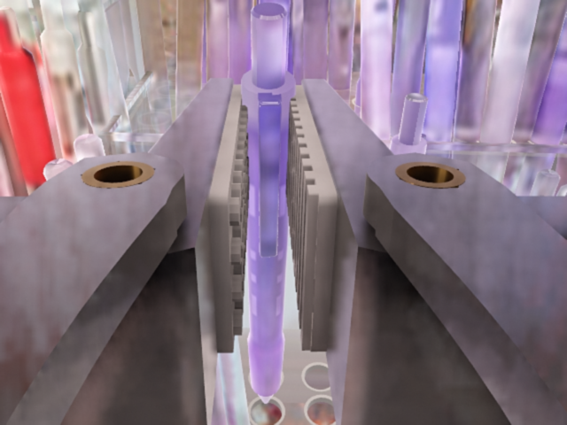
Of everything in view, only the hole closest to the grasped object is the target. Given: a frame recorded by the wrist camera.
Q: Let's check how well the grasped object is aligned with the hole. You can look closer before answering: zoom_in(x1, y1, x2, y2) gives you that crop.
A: zoom_in(210, 295, 340, 425)
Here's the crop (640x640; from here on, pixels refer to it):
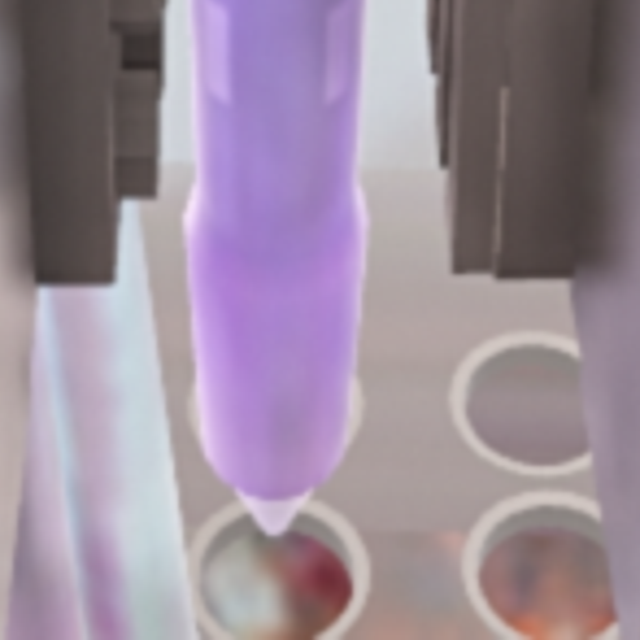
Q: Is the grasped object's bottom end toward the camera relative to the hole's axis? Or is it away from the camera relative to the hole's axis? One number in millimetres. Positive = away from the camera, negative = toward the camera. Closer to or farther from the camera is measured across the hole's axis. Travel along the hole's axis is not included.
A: 3.1
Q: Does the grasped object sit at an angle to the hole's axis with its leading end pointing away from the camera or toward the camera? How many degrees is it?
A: away, 11 degrees
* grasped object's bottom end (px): [273, 528]
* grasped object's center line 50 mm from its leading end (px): [277, 166]
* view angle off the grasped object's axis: 24 degrees
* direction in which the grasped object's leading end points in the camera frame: [-0.03, 0.70, 0.71]
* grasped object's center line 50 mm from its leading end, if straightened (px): [277, 40]
